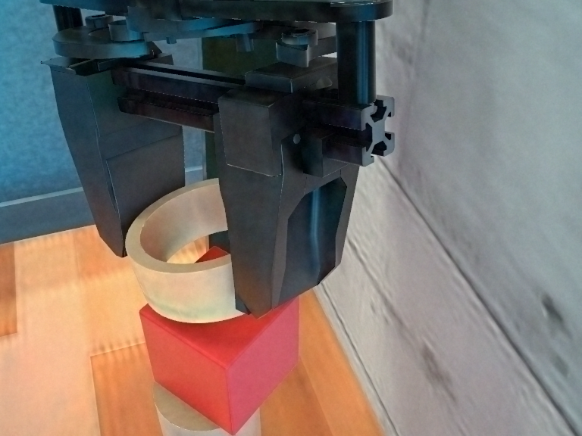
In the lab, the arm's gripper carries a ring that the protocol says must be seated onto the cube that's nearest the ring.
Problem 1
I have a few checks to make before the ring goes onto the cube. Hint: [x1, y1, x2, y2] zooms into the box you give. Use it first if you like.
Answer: [80, 136, 380, 436]
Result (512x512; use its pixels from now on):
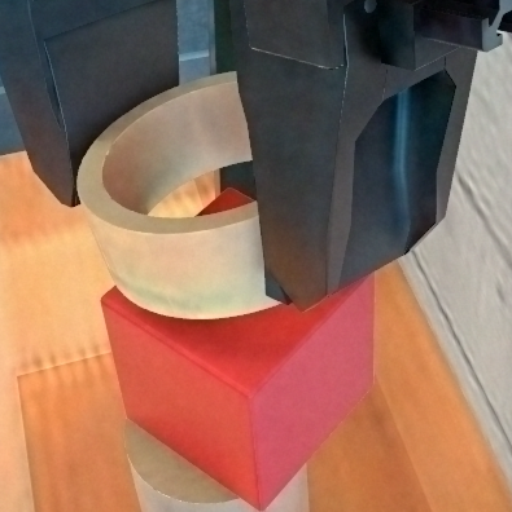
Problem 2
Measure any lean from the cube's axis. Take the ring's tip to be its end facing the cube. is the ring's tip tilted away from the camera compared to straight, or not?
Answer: no
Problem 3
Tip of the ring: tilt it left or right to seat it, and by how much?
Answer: Left by 9°
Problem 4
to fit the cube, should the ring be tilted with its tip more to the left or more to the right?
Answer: left
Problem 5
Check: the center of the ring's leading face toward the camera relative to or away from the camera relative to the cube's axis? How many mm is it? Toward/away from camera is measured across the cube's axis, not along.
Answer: 6.2 mm away
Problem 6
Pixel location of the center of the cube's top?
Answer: [238, 281]
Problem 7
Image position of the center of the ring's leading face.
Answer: [242, 224]
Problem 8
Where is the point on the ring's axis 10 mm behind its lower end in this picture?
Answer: [225, 170]
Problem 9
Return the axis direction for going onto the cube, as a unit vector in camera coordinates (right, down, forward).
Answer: [0.00, 0.73, 0.68]
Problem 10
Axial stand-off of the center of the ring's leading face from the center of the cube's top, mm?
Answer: 5.5 mm
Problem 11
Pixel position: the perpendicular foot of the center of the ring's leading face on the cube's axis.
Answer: [236, 256]
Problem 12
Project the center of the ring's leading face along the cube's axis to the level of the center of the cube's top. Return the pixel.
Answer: [245, 249]
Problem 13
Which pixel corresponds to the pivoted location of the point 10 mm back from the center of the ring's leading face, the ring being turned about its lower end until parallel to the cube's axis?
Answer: [237, 176]
